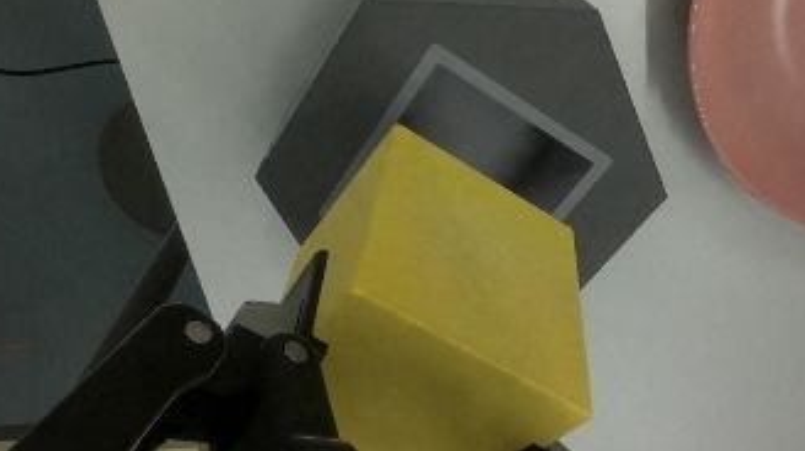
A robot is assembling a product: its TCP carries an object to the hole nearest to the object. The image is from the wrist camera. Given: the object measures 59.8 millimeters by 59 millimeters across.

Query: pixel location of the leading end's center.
(429,239)
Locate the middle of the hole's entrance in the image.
(462,188)
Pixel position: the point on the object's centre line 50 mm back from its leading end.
(409,378)
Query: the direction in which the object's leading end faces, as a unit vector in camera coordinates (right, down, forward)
[0.14, -0.61, 0.78]
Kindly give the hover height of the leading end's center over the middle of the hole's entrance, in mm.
36.0 mm
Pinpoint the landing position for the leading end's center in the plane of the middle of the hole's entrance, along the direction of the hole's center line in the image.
(425,186)
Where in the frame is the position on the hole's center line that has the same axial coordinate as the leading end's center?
(473,240)
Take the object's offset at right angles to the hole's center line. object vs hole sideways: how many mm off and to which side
12.8 mm, left
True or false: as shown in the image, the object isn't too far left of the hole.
False
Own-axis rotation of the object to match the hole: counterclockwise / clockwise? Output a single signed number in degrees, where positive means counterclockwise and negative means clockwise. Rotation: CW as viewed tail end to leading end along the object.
-0.3
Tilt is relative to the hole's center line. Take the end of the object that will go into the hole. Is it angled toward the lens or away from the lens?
Toward the lens
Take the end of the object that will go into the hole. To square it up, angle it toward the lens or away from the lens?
Away from the lens
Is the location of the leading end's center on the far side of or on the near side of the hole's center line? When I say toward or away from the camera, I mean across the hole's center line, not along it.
near side
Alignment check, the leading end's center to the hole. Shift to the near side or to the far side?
far side
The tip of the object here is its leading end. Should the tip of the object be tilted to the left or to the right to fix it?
The tip should be tilted to the left.
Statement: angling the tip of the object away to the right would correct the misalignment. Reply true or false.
false
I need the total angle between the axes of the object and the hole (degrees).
13.9°
